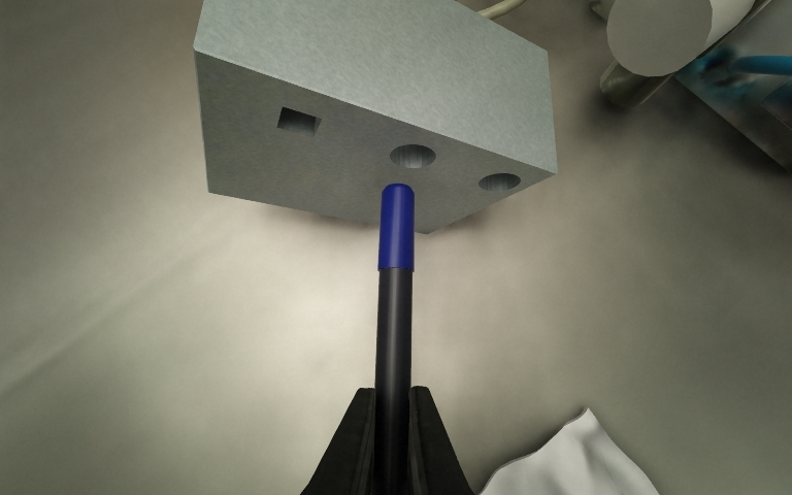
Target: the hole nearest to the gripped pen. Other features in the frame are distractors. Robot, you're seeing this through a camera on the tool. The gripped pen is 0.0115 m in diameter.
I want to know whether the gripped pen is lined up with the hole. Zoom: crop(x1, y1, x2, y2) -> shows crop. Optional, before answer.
crop(260, 110, 500, 350)
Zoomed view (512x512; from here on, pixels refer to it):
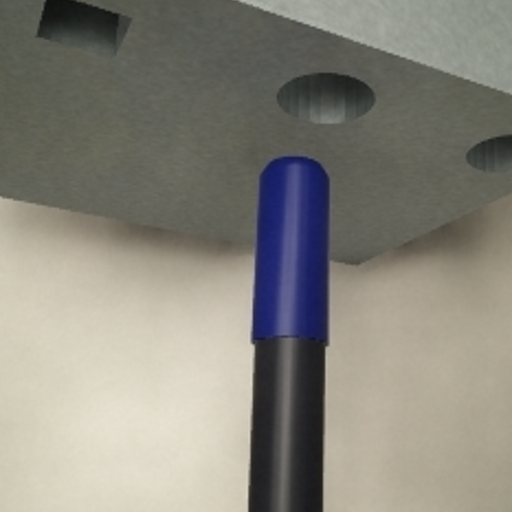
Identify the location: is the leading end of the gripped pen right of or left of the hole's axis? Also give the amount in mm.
4 mm left
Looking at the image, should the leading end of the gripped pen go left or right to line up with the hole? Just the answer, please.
Right
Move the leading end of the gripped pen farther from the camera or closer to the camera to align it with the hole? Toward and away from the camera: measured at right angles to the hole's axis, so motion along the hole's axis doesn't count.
Closer
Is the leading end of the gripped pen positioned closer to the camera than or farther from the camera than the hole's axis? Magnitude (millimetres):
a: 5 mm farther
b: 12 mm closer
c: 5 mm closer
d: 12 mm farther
a
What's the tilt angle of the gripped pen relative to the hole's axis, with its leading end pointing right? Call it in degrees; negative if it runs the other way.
-0.9
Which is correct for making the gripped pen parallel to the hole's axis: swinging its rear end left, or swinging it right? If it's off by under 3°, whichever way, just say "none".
none
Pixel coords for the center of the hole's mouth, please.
[325, 99]
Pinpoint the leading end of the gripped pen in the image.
[294, 168]
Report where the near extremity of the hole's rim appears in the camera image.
[327, 72]
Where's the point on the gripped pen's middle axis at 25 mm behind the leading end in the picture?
[290, 324]
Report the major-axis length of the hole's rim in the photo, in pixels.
99
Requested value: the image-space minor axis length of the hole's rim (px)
51
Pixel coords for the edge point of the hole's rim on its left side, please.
[276, 98]
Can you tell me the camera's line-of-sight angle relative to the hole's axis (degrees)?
60.4
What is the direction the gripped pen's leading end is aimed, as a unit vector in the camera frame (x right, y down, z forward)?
[0.03, -0.97, 0.26]
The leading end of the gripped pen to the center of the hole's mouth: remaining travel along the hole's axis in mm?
9 mm
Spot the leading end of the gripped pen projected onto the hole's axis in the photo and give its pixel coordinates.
[324, 155]
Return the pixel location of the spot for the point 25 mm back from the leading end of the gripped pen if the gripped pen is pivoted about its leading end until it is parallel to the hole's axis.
[287, 324]
